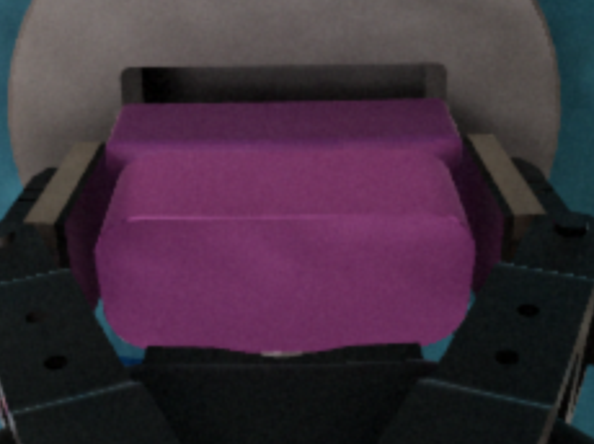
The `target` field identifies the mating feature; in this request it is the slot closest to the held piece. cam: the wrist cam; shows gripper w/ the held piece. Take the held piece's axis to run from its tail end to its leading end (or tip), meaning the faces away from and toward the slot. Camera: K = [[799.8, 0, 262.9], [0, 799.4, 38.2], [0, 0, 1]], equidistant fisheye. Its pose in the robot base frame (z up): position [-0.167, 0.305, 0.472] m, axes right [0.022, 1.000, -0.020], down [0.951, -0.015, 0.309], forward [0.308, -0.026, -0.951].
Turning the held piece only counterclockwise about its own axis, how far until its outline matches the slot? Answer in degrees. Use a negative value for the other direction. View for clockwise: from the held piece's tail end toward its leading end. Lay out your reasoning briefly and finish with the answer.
Across its leading end, its midline runs from (126, 173) to (441, 167)
Matched to the slot, that would run from (126, 172) to (441, 168)
So it's rolled about 0°
Answer: 0
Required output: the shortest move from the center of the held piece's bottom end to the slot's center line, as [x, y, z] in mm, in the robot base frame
[-5.9, 0.1, 0.0]
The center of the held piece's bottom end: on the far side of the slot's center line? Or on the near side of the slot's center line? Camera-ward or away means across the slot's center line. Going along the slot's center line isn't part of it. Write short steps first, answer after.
Leading end at (284, 172), slot at (284, 140)
Gap along the axis ≈ 2.6 mm
Pushed straight in, it lands at (284, 166)
Its miss has a component of 25.5 px to the far side
Scale that way ≈ 4.33 px/mm
Offset = 25.5 / 4.33 = 5.9 mm
Answer: Far side
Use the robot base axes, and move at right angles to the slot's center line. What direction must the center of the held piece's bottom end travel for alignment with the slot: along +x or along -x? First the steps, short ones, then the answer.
Move right ≈ 0.1 mm, along [0.00, 1.00, 0.00]
Move to the far side ≈ -5.9 mm, along [1.00, 0.00, 0.00]
x: 0.1 × 0.0 + -5.9 × 1.0 = -5.9 mm
Answer: -x
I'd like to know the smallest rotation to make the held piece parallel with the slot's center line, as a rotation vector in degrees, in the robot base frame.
[0, -3, 0]
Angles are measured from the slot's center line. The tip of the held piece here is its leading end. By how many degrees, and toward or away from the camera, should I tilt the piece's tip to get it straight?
3 degrees, away from the camera.
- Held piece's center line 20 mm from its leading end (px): (284, 227)
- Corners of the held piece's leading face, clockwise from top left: (118, 103), (447, 97), (435, 231), (134, 236)
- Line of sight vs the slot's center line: 25°
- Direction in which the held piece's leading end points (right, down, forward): [0.02, -0.36, 0.93]
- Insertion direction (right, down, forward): [0.02, -0.31, 0.95]
